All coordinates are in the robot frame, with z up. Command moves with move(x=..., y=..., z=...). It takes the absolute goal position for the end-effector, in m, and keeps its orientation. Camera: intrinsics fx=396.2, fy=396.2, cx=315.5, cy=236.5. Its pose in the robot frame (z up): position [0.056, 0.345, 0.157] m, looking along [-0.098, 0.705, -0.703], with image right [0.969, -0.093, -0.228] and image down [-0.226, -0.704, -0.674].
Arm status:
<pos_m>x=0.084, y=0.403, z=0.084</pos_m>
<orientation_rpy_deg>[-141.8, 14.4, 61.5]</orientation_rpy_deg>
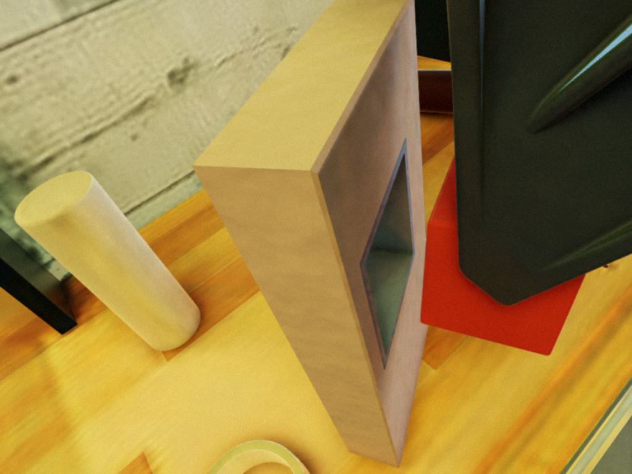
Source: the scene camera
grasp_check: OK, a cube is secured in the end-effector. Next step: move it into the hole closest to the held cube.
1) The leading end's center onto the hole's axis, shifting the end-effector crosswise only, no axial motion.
move(x=0.080, y=0.395, z=0.085)
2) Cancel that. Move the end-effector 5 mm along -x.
move(x=0.079, y=0.403, z=0.084)
